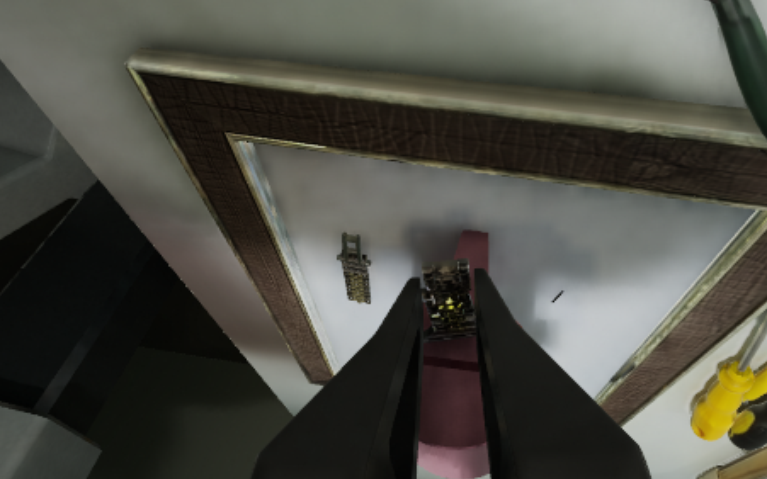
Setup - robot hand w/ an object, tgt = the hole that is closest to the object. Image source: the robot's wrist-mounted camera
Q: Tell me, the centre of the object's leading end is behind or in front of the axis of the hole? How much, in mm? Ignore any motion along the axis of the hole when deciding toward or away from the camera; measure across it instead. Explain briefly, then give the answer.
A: Leading end at (459, 335), hole at (455, 364)
Gap along the axis ≈ 11.5 mm
Pushed straight in, it lands at (460, 350)
Its miss has a component of 13.4 px away from the viewer
Scale that way ≈ 2.56 px/mm
Offset = 13.4 / 2.56 = 5.2 mm
Answer: behind, 5.2 mm
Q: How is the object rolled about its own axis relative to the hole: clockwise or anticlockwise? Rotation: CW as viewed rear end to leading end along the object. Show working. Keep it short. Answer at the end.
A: Across its leading end, its midline runs from (415, 341) to (506, 329)
Matched to the hole, that would run from (416, 334) to (506, 337)
So it's rolled about 11° anticlockwise
Answer: anticlockwise
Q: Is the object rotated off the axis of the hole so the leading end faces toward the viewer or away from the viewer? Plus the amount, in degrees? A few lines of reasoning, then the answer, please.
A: Leading end at (459, 335)
30 mm back along its center line: (441, 282)
If it were straight, that would be at (456, 288)
The difference has a component of 8.7 px away from the viewer
At about 2.8 px/mm, that's 8.7 / 2.8 = 3.1 mm
Its rear end leans asin(3.1 / 30) = 6° that way, so its leading end points toward the viewer
Answer: toward, 6°
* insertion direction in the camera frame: [0.09, 0.60, 0.79]
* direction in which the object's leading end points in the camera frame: [0.24, 0.66, 0.71]
